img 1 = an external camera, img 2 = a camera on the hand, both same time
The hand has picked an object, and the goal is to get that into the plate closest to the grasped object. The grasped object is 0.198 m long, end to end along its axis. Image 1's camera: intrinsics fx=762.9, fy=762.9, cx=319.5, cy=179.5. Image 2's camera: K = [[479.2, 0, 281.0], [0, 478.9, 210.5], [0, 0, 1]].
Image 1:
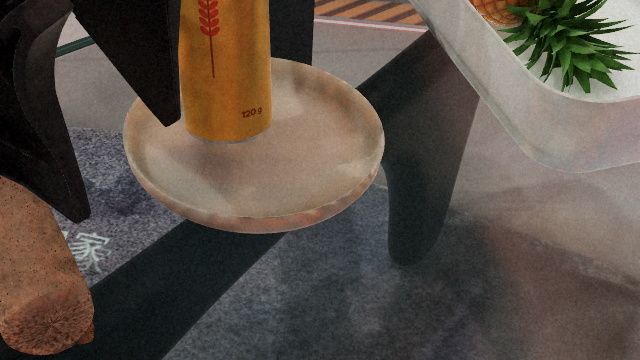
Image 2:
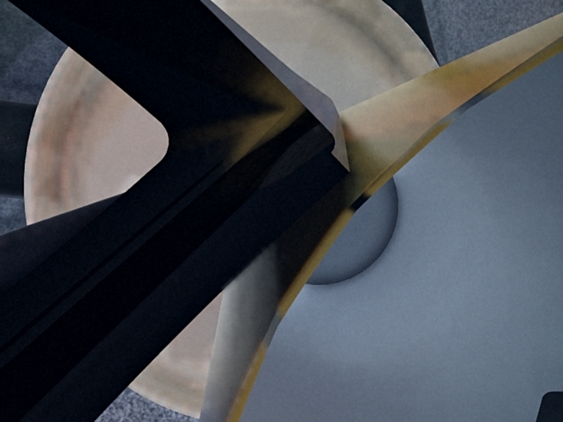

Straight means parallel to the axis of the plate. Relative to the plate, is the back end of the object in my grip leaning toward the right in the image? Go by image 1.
No
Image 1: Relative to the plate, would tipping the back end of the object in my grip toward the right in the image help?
Yes
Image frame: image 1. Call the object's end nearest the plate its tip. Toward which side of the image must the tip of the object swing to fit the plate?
Left
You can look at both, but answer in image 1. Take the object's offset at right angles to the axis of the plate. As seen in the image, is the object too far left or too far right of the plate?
Too far left
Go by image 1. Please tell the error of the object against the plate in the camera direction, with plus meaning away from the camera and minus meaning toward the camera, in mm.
-10.2 mm
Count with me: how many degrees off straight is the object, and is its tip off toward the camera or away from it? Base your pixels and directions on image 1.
10 degrees, toward the camera.
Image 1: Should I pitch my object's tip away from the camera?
Yes.
